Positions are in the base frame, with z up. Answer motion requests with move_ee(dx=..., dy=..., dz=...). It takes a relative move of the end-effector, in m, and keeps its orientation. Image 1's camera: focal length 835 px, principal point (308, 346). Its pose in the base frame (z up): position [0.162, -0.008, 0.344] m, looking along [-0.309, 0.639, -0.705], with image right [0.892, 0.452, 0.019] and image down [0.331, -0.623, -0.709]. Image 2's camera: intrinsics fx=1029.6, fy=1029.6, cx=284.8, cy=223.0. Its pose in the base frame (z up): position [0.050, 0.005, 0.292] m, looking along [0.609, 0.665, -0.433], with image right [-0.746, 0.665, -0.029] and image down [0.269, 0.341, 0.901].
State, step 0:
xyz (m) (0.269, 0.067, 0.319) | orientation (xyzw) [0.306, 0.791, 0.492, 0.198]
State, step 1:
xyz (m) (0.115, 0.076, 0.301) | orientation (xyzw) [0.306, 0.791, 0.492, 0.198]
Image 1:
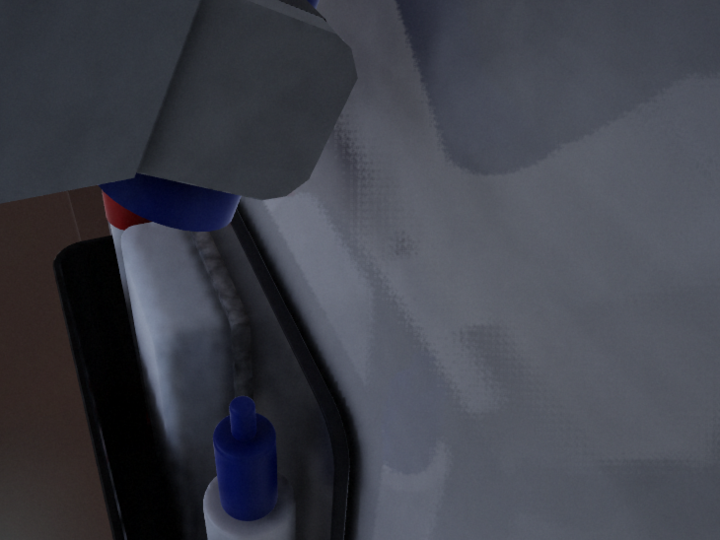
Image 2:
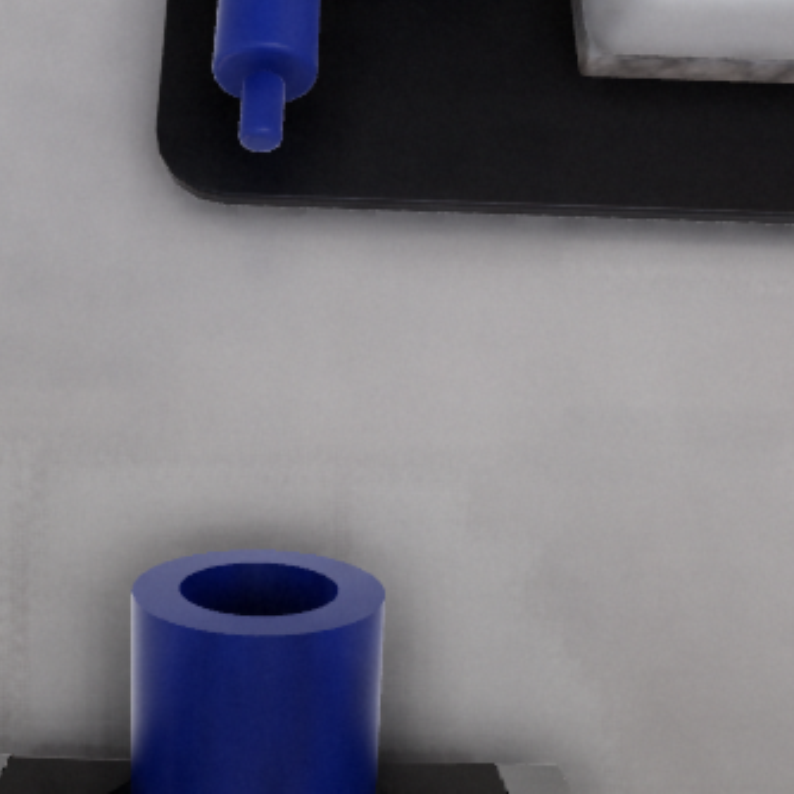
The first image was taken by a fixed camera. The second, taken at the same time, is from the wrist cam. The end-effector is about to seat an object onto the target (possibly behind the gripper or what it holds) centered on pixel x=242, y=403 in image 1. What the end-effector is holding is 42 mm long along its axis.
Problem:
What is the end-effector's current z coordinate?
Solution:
0.301
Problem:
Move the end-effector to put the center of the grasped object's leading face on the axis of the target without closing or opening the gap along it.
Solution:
move_ee(dx=0.007, dy=0.005, dz=0.000)
